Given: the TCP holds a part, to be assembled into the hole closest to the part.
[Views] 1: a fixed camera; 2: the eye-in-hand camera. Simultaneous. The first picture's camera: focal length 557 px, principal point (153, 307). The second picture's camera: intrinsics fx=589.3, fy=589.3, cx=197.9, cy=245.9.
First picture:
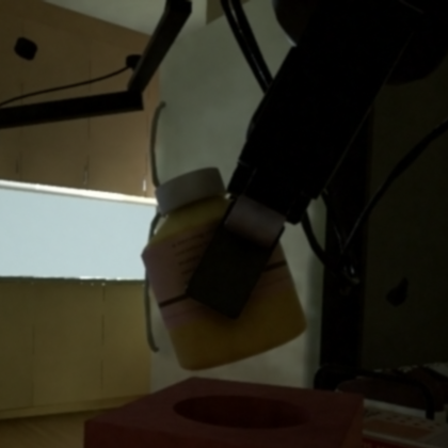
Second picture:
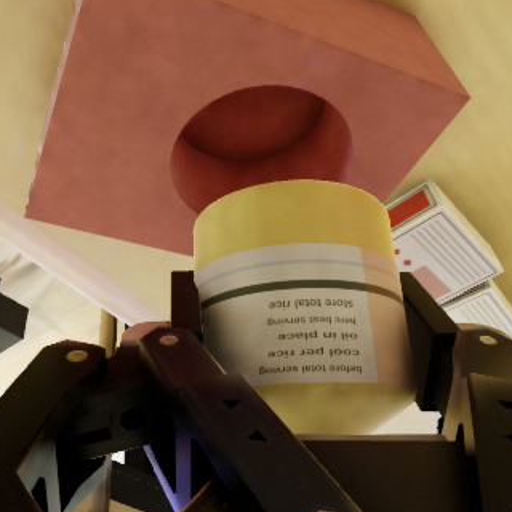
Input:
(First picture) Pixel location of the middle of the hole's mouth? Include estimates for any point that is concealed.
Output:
(241, 410)

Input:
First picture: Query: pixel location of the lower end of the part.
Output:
(244, 351)

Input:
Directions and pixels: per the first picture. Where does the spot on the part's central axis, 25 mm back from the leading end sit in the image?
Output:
(225, 293)

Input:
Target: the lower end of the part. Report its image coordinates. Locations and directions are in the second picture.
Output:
(288, 220)

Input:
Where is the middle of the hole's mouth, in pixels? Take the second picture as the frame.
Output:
(262, 165)

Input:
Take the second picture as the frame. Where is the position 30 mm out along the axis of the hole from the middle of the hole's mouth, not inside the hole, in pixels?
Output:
(276, 232)

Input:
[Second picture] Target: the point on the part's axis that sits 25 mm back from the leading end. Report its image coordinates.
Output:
(295, 303)

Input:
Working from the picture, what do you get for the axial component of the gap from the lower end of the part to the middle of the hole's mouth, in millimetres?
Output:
25

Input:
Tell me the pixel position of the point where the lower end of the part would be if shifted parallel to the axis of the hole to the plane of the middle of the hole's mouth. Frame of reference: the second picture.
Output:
(275, 165)

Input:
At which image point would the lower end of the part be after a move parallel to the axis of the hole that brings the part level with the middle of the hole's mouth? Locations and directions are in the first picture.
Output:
(242, 412)

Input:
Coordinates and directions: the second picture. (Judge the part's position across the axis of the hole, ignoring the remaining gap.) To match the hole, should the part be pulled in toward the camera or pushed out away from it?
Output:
Pulled in

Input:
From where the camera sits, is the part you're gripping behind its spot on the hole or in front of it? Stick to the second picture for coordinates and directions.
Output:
Behind

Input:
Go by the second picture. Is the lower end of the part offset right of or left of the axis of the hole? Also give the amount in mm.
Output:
4 mm right

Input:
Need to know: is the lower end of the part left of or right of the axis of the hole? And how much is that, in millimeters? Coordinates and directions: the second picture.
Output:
4 mm right

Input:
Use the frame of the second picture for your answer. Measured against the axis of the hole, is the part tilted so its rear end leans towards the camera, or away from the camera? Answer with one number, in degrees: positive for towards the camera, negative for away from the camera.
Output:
-19

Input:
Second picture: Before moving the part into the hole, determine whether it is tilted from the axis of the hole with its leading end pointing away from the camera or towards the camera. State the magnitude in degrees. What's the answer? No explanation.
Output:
19° towards

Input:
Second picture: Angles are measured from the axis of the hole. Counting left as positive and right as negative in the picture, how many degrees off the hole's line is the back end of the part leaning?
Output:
8°

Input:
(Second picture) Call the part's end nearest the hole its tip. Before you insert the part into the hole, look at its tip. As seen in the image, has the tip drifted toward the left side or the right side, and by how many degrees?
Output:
The right side, 8 degrees

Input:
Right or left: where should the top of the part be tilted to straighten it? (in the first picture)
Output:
right
